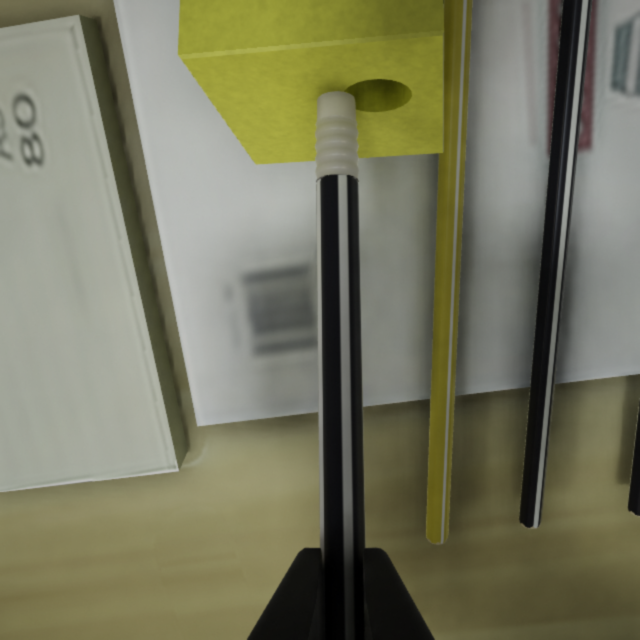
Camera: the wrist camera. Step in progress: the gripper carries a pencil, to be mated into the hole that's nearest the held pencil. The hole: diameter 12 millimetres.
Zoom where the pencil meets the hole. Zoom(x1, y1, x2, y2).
zoom(200, 10, 490, 300)
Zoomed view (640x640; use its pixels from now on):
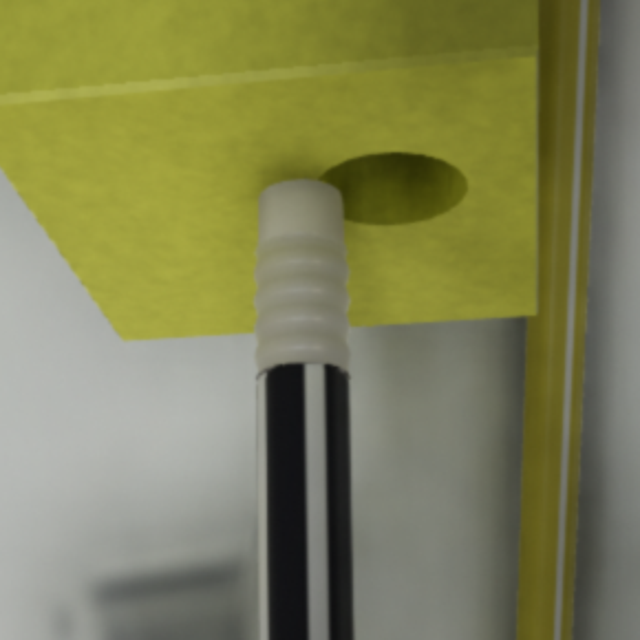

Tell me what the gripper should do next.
Move the pencil 7 mm to the right. Then guide it straight in.
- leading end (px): [300, 192]
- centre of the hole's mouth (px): [390, 190]
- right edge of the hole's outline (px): [468, 189]
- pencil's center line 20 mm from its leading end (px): [304, 439]
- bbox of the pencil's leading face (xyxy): [257, 171, 342, 211]
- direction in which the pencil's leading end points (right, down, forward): [-0.01, -0.99, 0.15]
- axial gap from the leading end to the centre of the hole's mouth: 0 mm
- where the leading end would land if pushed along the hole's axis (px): [300, 188]
